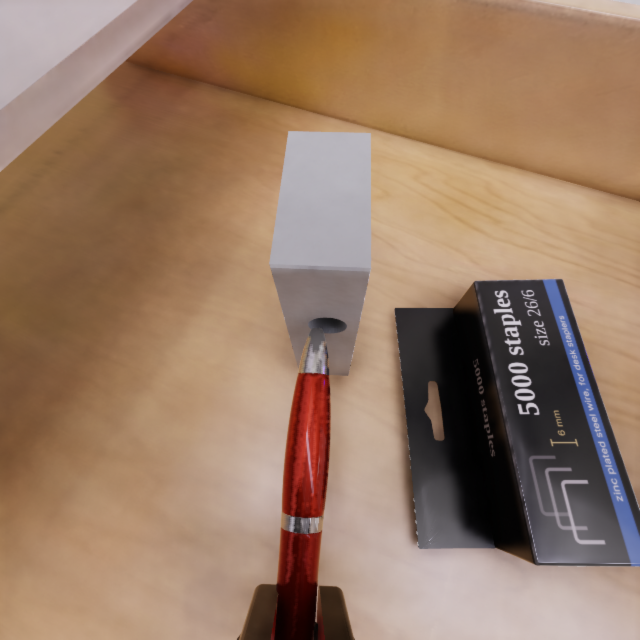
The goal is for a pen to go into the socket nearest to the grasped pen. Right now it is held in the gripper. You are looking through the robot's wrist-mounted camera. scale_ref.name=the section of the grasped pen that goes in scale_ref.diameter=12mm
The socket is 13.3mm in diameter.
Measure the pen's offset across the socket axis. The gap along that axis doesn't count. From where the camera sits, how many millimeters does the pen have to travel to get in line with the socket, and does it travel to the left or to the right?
3.3 mm, to the right

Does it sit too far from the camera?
No.

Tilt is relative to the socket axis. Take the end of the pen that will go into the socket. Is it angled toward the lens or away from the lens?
Toward the lens

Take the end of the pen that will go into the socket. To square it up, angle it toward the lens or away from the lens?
Away from the lens

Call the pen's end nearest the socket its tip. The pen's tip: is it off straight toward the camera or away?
Toward, by 7.1°.
